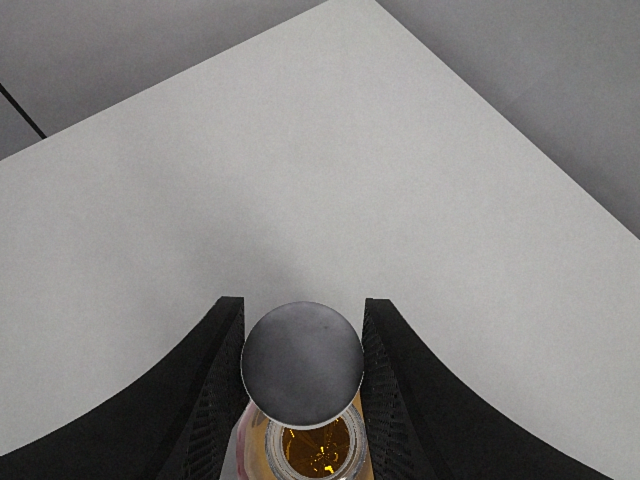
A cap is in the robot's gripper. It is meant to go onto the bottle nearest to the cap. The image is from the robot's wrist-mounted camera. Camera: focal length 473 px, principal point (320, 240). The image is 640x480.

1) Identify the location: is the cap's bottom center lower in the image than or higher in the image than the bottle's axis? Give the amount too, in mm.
Higher, 15.9 mm
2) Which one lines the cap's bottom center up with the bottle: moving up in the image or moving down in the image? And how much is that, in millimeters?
Down, 15.9 mm
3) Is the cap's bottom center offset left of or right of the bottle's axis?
Left
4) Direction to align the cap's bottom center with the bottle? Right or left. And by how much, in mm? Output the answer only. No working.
Right, 2.7 mm
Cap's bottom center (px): (303, 368)
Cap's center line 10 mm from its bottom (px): (302, 361)
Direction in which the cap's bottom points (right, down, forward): [-0.01, 0.44, 0.90]
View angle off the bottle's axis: 4°
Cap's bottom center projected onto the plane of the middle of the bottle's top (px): (305, 375)
